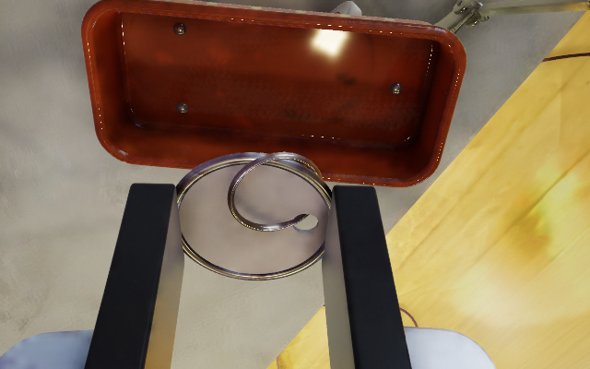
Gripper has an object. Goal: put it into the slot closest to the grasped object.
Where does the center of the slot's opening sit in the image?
(270, 103)
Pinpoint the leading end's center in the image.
(259, 213)
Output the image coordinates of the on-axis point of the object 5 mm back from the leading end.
(259, 234)
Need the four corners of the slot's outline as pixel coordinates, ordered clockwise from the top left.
(86, 8), (462, 41), (425, 184), (106, 156)
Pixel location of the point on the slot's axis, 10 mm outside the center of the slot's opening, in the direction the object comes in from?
(267, 121)
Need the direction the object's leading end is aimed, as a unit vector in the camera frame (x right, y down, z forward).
[-0.04, -0.66, 0.75]
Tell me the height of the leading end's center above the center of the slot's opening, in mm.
59.4 mm
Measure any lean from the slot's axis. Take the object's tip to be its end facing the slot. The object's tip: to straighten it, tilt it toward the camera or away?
Away, by 6°.
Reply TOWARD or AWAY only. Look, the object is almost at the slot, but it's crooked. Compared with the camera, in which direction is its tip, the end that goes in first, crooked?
TOWARD
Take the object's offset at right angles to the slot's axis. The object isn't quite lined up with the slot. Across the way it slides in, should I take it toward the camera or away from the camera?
away
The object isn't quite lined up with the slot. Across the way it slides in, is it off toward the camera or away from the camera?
toward
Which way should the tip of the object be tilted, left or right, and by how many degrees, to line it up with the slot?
Right, 5 degrees
